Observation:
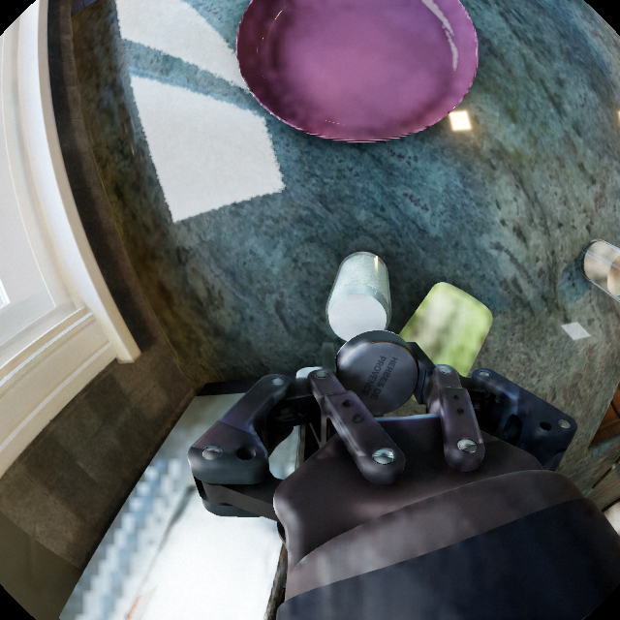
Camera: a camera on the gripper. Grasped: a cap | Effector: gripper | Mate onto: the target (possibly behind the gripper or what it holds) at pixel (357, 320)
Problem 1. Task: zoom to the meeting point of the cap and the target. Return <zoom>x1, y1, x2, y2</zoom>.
<zoom>270, 240, 460, 430</zoom>
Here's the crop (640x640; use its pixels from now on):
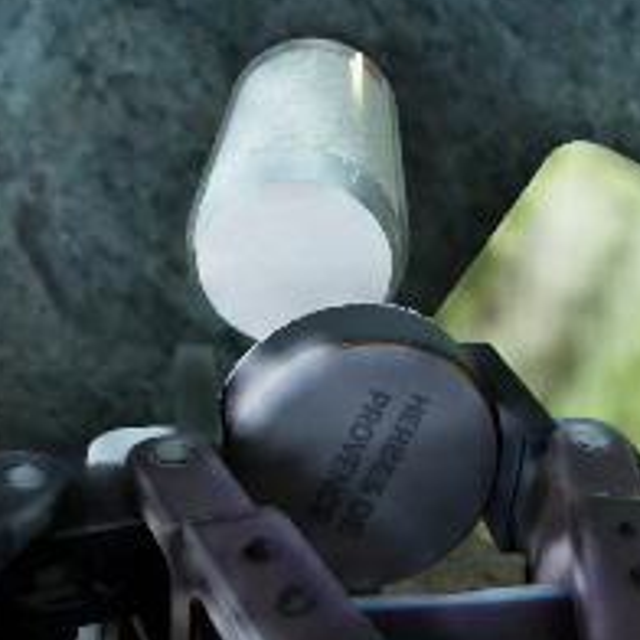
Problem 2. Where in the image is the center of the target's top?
[293, 269]
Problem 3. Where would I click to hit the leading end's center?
[349, 430]
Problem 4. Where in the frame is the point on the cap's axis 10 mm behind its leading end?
[359, 460]
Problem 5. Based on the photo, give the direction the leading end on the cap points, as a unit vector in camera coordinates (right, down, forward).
[0.05, -0.27, 0.96]
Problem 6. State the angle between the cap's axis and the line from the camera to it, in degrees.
29
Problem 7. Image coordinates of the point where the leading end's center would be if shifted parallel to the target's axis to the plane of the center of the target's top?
[352, 320]
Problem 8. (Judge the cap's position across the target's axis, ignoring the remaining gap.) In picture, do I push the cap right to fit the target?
No
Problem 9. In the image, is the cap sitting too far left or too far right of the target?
Right
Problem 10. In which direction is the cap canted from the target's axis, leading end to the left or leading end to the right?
Left
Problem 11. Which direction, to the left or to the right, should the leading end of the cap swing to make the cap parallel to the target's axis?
Right
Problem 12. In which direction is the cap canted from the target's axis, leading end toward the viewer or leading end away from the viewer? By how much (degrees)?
12° away
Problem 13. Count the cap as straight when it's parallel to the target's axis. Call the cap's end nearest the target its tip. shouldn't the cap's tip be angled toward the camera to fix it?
yes
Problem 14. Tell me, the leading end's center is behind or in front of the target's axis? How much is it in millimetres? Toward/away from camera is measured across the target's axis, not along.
10.2 mm behind
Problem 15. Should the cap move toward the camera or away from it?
toward
